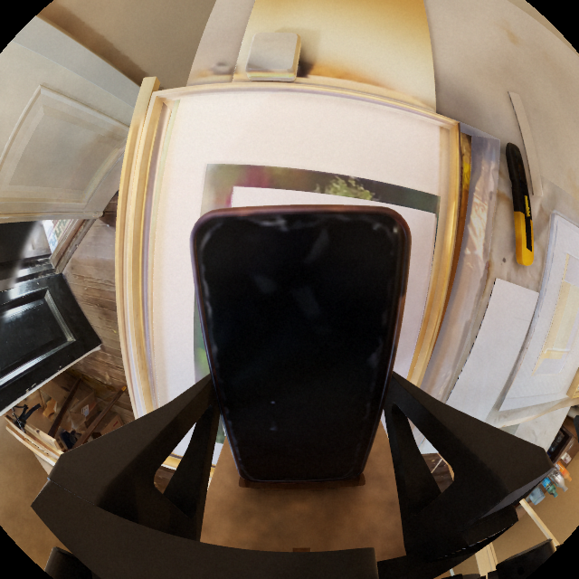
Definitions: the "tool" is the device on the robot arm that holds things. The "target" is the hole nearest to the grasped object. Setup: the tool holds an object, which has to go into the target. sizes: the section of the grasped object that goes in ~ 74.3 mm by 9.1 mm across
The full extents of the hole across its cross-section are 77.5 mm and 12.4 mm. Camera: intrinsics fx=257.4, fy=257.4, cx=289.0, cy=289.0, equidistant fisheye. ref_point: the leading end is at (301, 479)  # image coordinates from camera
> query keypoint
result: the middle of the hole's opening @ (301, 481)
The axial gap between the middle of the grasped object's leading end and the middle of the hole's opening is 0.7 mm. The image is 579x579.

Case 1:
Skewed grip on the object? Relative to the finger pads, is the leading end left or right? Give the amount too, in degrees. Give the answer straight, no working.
0°

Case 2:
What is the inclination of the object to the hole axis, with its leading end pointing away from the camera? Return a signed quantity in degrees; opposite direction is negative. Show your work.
If it were straight, the object would be seen about 35° from end-on
It's seen about 29° from end-on
Its back end leans 35 - 29 = 6° closer to the camera, so its leading end points farther from the camera
=> 6

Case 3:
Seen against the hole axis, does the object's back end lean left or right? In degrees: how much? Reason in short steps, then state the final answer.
Leading end at (301, 479)
50 mm back along its center line: (302, 431)
If it were straight, that would be at (300, 423)
The difference has a component of 1.3 px right
At about 2.04 px/mm, that's 1.3 / 2.04 = 0.6 mm
Its back end leans asin(0.6 / 50) = 1° that way, so its leading end points left
=> 1° right

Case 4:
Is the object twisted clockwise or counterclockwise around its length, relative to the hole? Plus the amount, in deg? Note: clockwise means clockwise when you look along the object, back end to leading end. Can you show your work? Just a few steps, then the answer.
Across its leading end, its midline runs from (251, 478) to (351, 475)
Matched to the hole, that would run from (251, 477) to (351, 476)
So it's rolled about 1° counterclockwise
=> 1° counterclockwise
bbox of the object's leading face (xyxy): [251, 471, 351, 484]
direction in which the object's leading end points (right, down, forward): [0.03, 0.94, 0.33]
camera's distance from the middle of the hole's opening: 17.2 cm
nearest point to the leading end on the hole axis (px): (301, 481)
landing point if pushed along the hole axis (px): (301, 479)
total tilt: 7°
